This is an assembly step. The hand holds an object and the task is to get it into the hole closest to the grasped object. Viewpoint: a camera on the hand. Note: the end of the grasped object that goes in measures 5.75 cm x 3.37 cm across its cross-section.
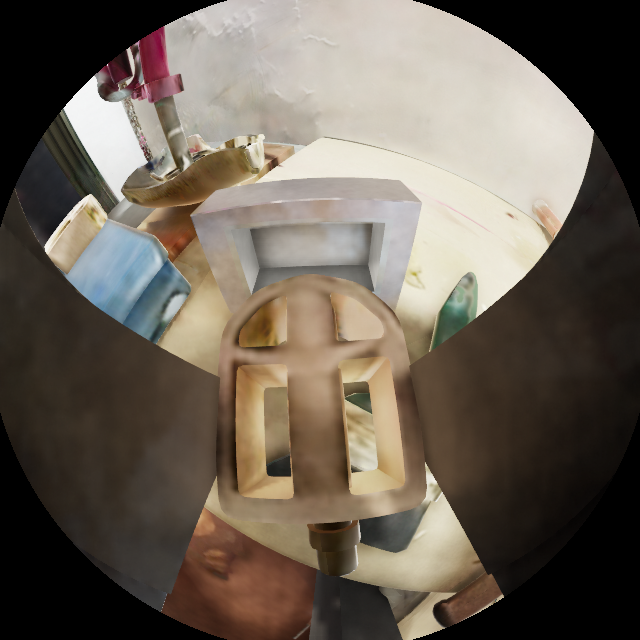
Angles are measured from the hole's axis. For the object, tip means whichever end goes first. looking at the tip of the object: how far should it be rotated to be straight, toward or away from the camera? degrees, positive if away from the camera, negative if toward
+12°

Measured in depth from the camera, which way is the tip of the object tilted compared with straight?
Toward the camera

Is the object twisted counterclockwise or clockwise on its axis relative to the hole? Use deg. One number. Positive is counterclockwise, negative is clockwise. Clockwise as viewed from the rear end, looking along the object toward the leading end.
-1

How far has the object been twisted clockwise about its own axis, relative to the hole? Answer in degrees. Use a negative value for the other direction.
+1

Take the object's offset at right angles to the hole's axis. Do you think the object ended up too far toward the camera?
No

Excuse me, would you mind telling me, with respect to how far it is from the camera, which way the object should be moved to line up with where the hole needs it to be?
Nearer the camera

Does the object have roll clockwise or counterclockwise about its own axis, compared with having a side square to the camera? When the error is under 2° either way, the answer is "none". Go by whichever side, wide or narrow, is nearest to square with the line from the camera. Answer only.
none

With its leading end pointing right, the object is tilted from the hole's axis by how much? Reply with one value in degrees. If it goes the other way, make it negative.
-5
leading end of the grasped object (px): [309, 299]
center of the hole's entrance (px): [309, 261]
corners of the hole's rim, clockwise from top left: [230, 229], [385, 222], [374, 291], [251, 294]
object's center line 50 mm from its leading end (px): [317, 425]
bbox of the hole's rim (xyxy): [230, 222, 385, 294]
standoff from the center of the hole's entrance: 12.6 mm
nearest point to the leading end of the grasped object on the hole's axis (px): [308, 280]
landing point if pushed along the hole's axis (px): [310, 280]
